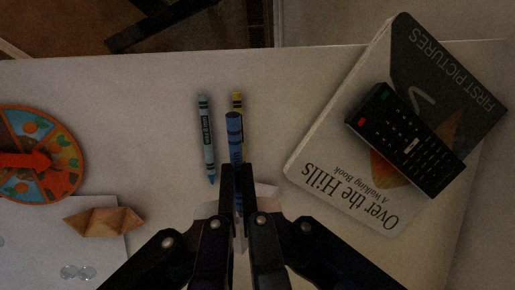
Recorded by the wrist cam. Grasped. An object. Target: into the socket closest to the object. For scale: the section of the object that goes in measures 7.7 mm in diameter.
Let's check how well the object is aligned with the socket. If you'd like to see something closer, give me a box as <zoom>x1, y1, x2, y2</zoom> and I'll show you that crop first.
<zoom>210, 140, 310, 240</zoom>
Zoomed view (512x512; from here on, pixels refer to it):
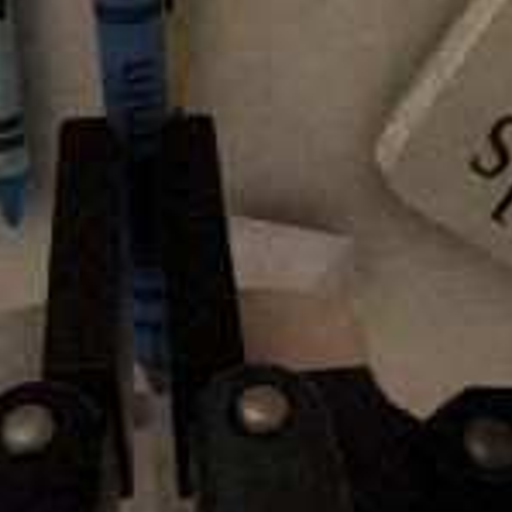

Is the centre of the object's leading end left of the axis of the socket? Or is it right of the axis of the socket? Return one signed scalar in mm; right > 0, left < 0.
4.9

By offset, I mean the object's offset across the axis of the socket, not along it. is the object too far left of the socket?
no

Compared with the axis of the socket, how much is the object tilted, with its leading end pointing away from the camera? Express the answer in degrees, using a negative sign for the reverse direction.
19

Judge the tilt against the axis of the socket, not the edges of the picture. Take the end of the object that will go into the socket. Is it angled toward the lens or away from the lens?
Away from the lens
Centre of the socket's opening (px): (130, 411)
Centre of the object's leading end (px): (160, 390)
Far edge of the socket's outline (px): (128, 393)
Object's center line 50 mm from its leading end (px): (139, 136)
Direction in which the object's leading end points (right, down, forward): [0.01, 0.82, 0.57]
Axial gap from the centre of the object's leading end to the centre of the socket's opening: 2.8 mm
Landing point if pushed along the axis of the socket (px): (162, 406)
